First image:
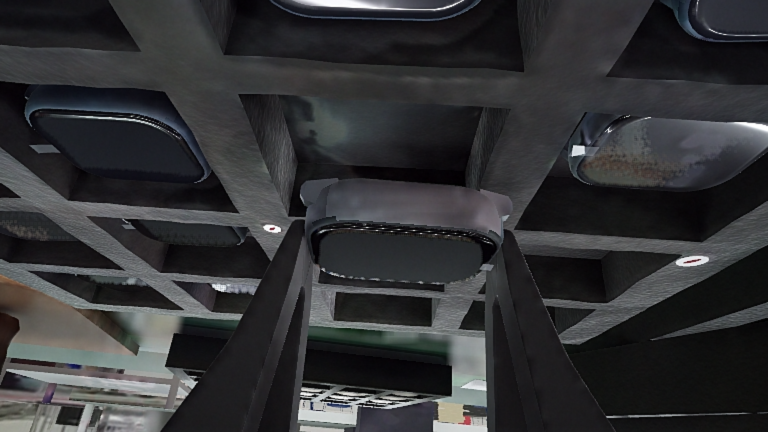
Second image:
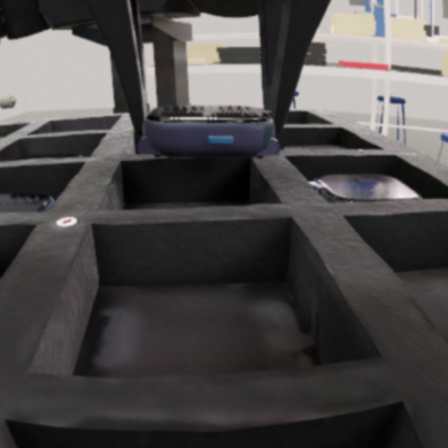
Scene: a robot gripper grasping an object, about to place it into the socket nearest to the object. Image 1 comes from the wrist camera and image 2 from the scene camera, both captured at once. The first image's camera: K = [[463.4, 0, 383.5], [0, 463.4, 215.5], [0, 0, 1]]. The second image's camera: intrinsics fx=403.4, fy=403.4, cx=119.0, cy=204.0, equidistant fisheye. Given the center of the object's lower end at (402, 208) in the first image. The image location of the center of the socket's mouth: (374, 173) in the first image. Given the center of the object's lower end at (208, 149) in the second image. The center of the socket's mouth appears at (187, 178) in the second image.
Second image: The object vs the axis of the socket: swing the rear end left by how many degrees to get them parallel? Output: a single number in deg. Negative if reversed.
1

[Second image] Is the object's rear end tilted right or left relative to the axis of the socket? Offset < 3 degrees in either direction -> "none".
none

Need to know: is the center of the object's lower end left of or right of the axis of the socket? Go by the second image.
right

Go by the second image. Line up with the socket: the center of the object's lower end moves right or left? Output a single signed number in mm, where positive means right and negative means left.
-7.9

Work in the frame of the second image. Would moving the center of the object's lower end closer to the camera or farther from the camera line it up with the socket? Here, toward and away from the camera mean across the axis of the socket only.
closer

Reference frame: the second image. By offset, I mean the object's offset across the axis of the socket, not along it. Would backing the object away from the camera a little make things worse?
Yes
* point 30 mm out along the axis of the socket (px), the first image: (364, 280)
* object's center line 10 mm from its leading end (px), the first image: (400, 244)
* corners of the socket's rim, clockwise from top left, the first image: (235, 90), (512, 107), (465, 227), (286, 215)
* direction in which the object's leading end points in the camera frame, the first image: [0.05, -0.90, 0.44]
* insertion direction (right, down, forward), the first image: [0.07, -0.89, 0.44]
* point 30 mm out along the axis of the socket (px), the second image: (184, 97)
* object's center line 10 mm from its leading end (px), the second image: (208, 122)
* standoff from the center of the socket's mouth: 10.5 mm
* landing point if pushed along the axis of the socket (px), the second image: (208, 177)
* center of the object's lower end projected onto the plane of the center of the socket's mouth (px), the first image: (404, 173)

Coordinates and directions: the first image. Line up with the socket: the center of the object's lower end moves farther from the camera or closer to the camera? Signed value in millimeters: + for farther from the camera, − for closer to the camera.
1.3

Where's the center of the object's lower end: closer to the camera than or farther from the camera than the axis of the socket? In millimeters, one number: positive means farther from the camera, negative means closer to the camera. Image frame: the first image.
-1.3
